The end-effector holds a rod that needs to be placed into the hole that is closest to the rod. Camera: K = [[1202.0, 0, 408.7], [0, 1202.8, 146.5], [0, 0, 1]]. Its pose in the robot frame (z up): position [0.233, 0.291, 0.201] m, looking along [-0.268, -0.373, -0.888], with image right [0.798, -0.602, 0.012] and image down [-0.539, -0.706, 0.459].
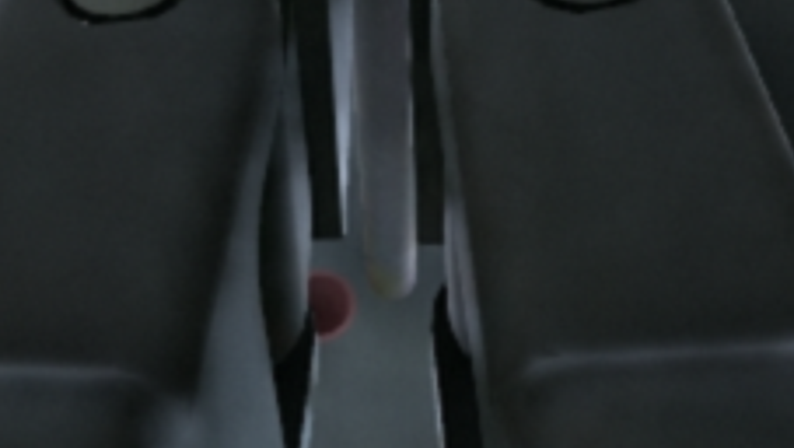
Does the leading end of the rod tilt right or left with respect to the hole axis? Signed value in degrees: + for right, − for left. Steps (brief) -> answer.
Leading end at (391, 280)
50 mm back along its center line: (382, 26)
If it were straight, that would be at (379, 33)
The difference has a component of 3.4 px right
At about 10.91 px/mm, that's 3.4 / 10.91 = 0.3 mm
Its back end leans asin(0.3 / 50) = 0° that way
Answer: 0
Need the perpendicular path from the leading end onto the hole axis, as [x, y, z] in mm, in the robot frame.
[-8.4, 4.3, 2.6]
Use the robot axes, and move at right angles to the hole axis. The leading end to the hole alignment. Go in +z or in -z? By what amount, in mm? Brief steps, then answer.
Move right ≈ -9.6 mm, along [0.84, -0.54, -0.09]
Move away from the camera ≈ -2.0 mm, along [0.21, 0.46, -0.86]
z: -9.6 × -0.09 + -2.0 × -0.86 = 2.6 mm
Answer: +z, 2.6 mm
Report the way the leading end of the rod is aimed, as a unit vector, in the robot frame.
[-0.52, -0.71, -0.48]
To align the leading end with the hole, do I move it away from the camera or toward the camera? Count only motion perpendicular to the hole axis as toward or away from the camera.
toward
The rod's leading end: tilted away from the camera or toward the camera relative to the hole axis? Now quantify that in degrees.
toward, 1 degree
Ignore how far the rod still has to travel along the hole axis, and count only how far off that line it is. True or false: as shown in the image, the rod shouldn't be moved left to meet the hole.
False
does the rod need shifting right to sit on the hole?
no
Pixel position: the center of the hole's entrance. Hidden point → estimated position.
(317, 305)
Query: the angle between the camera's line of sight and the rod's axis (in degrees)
28 degrees
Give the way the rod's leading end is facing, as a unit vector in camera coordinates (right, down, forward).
[0.01, 0.56, 0.83]
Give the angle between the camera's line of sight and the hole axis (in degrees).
26 degrees
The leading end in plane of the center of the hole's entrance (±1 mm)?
yes
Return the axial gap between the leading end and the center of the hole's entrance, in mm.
0.5 mm
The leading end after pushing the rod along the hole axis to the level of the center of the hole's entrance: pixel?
(391, 282)
